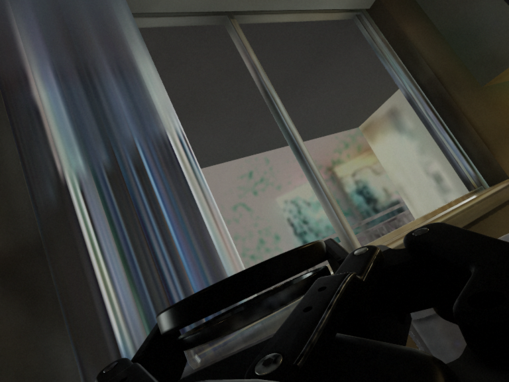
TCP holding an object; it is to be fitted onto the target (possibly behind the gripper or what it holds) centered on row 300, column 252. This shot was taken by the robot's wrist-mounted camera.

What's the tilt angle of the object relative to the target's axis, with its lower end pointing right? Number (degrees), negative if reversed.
-1
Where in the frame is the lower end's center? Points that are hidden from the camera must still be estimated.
[250, 295]
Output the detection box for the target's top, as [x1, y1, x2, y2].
[174, 265, 326, 340]
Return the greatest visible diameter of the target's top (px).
168
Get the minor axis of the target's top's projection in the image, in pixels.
7
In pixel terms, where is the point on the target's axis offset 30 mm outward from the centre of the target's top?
[226, 241]
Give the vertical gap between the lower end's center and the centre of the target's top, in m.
0.0025
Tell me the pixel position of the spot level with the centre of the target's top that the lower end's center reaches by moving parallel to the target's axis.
[252, 300]
